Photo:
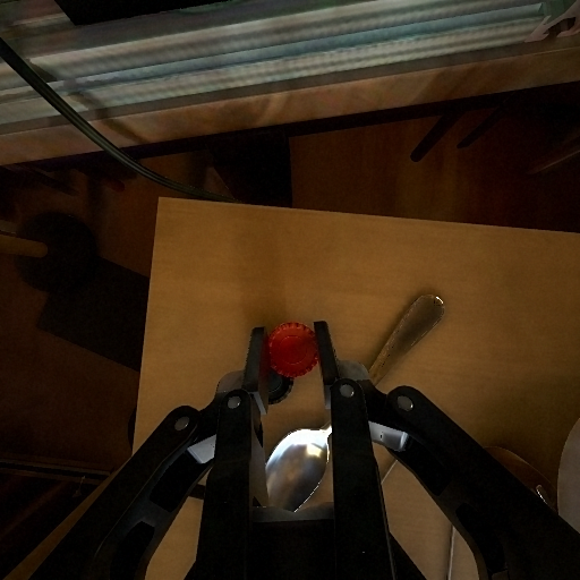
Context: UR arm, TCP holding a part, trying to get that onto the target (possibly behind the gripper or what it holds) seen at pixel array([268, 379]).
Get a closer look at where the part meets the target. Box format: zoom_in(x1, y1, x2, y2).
zoom_in(160, 240, 370, 450)
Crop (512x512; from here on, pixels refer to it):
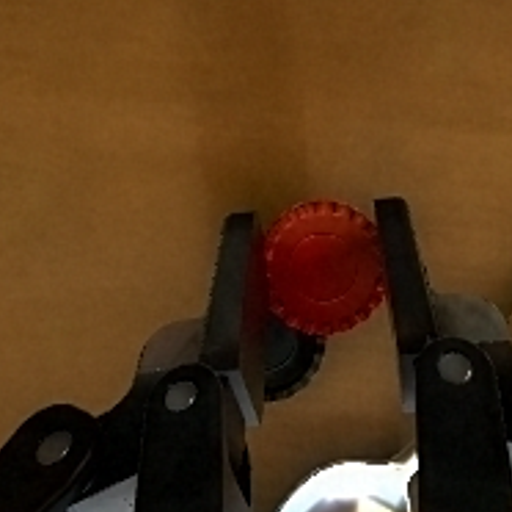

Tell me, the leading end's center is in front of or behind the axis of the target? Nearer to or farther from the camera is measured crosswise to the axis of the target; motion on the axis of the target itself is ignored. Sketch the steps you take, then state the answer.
Leading end at (324, 263), target at (263, 341)
Gap along the axis ≈ 3.2 mm
Pushed straight on, it lands at (324, 259)
Its miss has a component of 93.1 px toward the viewer
Scale that way ≈ 3.95 px/mm
Offset = 93.1 / 3.95 = 23.6 mm
Answer: in front

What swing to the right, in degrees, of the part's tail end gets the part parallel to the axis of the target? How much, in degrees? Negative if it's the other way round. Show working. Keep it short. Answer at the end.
Leading end at (324, 263)
10 mm back along its center line: (322, 275)
If it were straight, that would be at (323, 274)
The difference has a component of 1.0 px to the left
At about 4.38 px/mm, that's 1.0 / 4.38 = 0.2 mm
Its tail end leans asin(0.2 / 10) = 1° that way, so its leading end points to the right
Answer: 1

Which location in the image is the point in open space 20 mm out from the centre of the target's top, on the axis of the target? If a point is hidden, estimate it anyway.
(251, 380)

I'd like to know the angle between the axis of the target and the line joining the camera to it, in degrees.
24

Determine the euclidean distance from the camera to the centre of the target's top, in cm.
14.2 cm

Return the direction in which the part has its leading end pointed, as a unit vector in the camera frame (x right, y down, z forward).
[0.06, 0.00, 1.00]
